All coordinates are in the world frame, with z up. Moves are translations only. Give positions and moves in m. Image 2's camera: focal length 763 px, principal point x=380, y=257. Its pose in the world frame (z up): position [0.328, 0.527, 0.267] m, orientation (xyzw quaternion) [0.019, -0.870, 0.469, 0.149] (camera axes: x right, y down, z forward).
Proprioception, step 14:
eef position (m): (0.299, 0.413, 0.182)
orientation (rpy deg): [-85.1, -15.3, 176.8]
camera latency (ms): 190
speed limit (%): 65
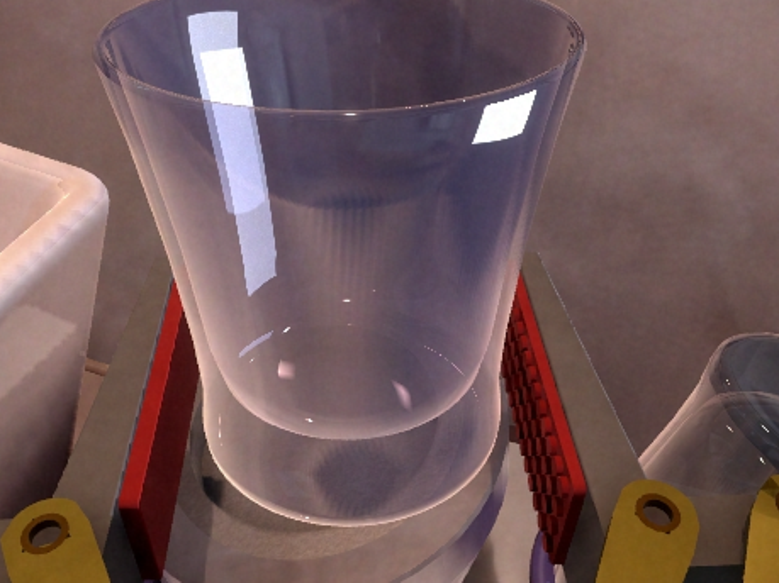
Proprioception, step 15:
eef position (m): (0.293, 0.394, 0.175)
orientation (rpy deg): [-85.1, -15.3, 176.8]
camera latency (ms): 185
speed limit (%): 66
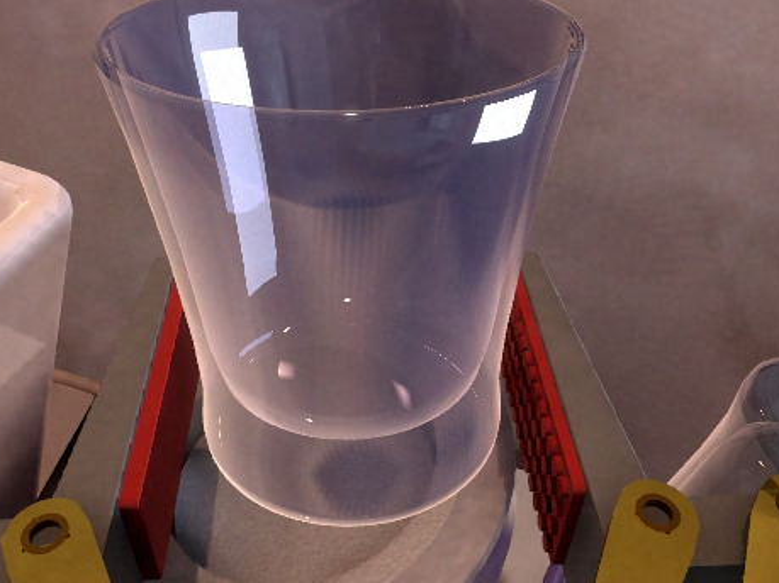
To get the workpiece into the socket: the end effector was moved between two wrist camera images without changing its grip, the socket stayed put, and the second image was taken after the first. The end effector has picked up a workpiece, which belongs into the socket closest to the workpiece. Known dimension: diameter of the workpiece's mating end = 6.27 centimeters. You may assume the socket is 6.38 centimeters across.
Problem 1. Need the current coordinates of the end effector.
(0.293, 0.394, 0.175)
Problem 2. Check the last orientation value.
[-85.1, -15.3, 176.8]
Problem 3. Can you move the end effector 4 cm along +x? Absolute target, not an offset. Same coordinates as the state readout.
(0.333, 0.394, 0.175)
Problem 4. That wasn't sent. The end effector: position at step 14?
(0.299, 0.413, 0.182)
